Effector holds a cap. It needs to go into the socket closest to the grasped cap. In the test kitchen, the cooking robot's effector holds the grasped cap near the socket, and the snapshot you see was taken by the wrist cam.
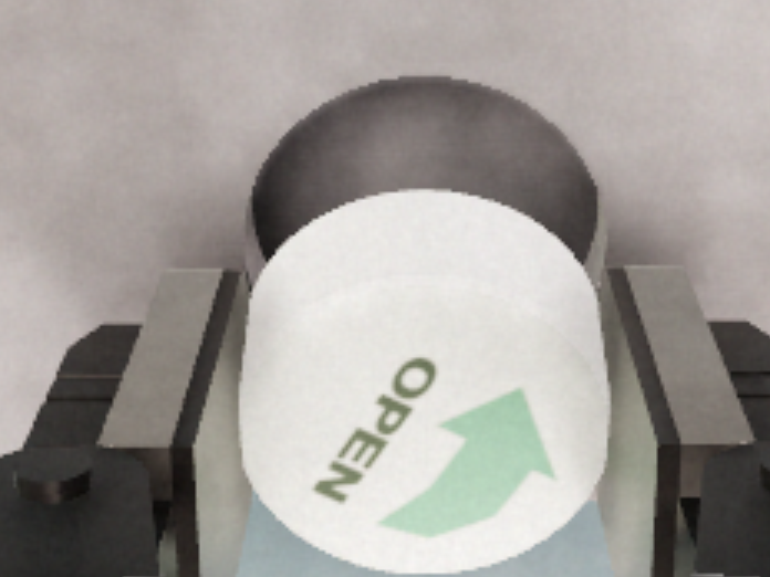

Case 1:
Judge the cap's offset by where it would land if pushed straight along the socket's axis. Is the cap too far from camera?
Yes

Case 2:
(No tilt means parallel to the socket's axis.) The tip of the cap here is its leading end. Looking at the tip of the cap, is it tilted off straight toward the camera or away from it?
Toward

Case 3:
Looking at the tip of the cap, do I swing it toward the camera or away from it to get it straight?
Away
